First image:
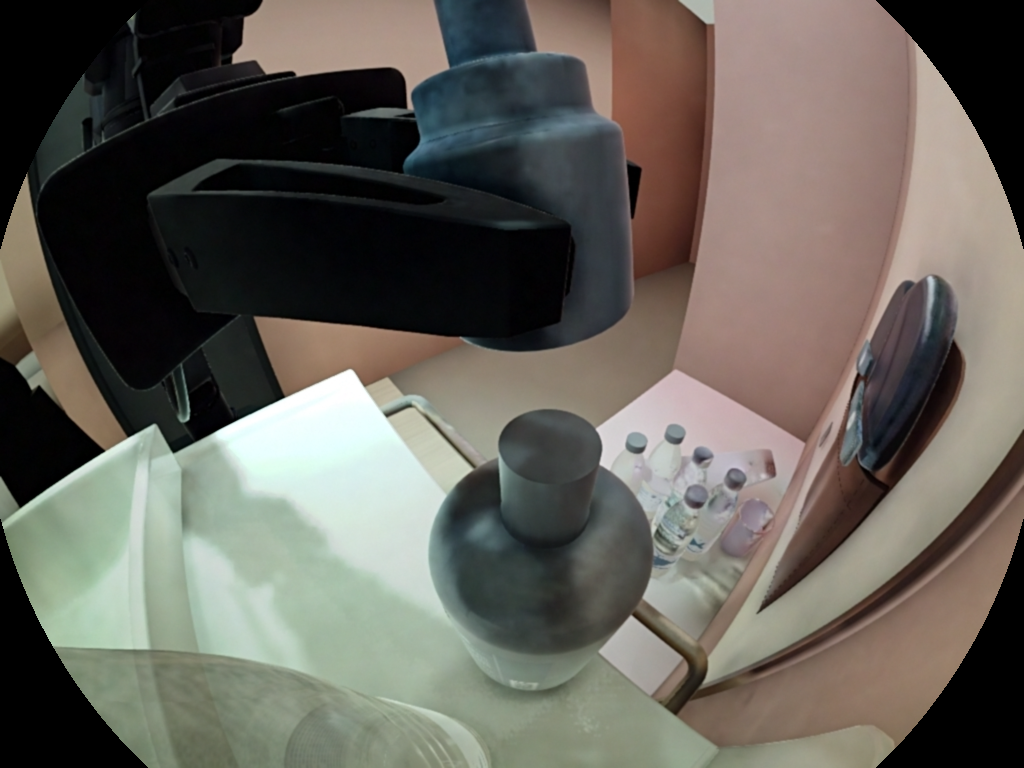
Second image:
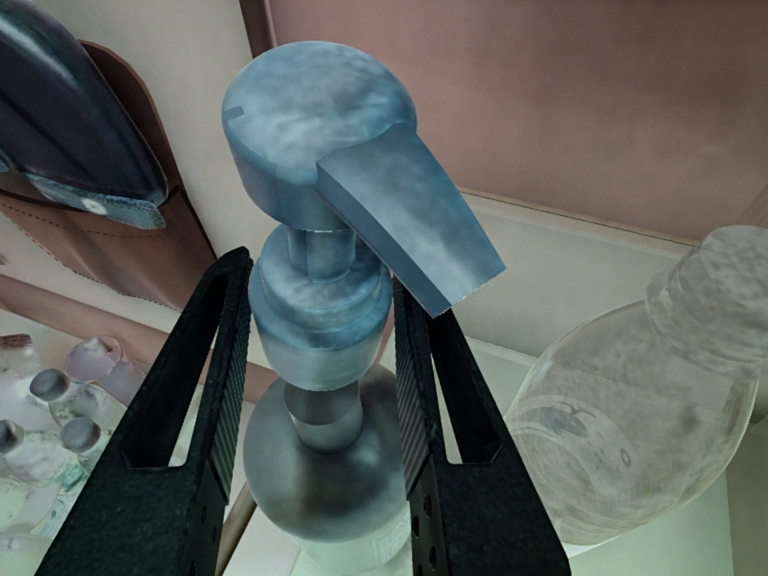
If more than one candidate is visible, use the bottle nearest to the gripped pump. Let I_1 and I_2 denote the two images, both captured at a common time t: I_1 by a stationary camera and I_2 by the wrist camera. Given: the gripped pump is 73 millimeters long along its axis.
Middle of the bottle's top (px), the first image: (550, 442)
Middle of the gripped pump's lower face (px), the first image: (540, 301)
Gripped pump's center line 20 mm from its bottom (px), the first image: (518, 177)
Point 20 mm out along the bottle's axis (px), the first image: (555, 368)
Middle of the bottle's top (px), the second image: (321, 389)
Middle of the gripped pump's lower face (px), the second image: (322, 335)
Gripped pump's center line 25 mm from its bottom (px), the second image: (322, 285)
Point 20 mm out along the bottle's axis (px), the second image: (312, 359)
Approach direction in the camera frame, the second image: [0.01, 0.60, 0.80]
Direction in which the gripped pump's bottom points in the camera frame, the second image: [-0.12, 0.50, 0.86]
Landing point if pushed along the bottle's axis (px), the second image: (335, 393)
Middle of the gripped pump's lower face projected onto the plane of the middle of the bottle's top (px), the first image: (535, 454)
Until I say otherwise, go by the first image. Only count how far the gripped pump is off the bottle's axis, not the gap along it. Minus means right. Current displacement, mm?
3.2 mm
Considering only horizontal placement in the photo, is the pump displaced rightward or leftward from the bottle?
It's displaced leftward.
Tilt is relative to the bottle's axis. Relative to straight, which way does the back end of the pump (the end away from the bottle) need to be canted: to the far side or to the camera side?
Far side
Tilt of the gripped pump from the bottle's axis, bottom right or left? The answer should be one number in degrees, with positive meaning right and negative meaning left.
9
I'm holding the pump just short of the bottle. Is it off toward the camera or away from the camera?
It's off toward the camera.
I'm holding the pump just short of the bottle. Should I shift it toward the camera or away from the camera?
I should shift it away from the camera.
